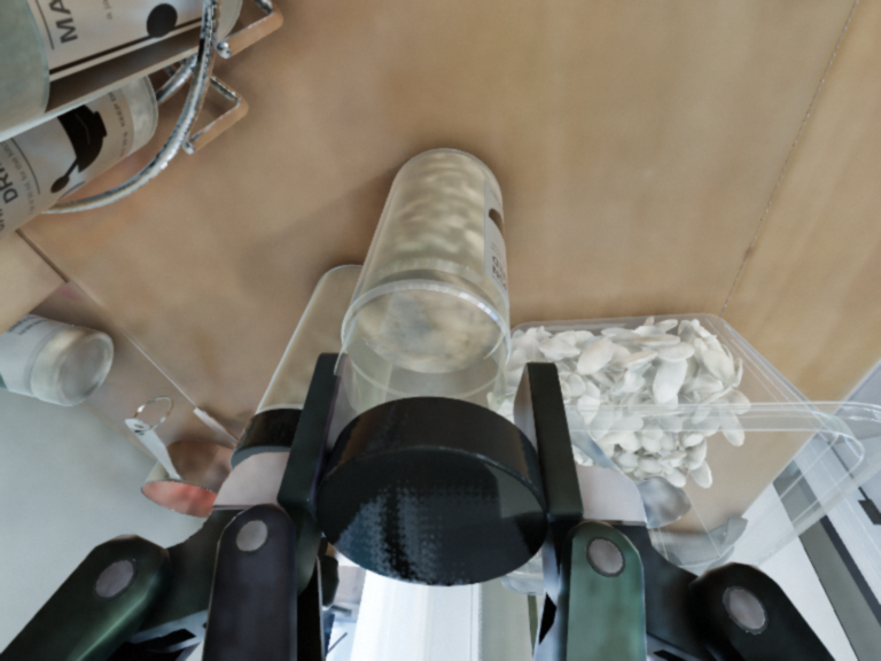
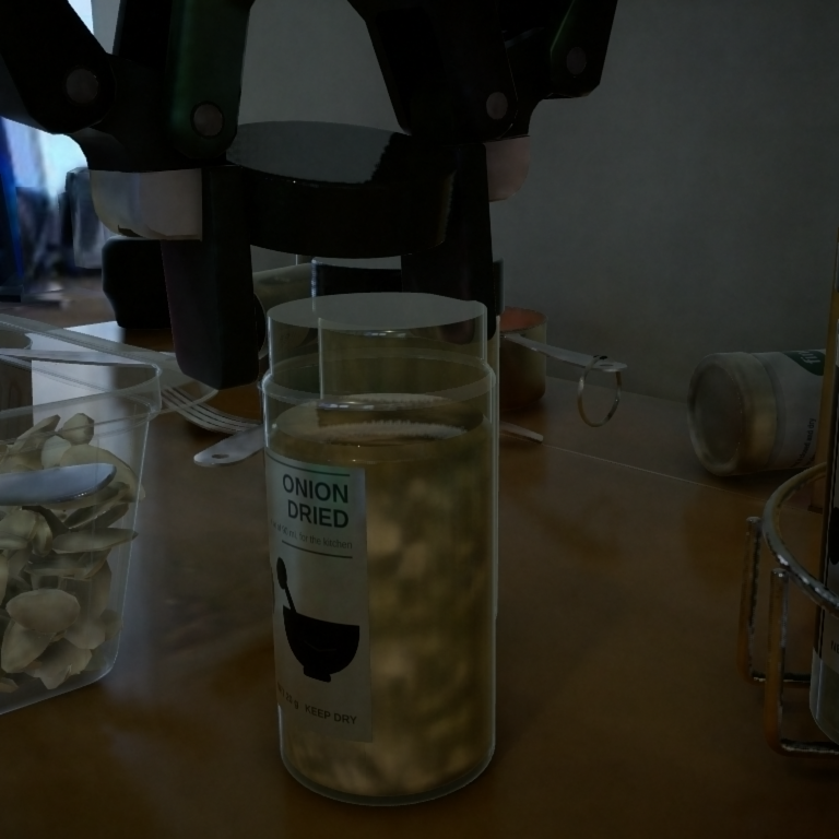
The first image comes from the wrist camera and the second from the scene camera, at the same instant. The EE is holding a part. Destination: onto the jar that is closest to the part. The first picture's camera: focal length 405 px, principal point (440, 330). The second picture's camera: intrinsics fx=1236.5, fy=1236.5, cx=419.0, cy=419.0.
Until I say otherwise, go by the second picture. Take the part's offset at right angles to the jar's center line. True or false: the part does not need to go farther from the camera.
True
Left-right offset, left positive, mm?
8.6 mm
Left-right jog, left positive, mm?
-8.6 mm
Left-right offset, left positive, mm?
8.6 mm
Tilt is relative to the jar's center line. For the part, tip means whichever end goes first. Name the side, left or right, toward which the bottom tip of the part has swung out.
left
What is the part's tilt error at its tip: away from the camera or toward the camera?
The tip is off by 12° away from the camera.
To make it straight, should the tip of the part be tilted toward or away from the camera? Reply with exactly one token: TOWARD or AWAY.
TOWARD
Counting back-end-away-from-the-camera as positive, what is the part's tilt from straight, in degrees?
-12 degrees
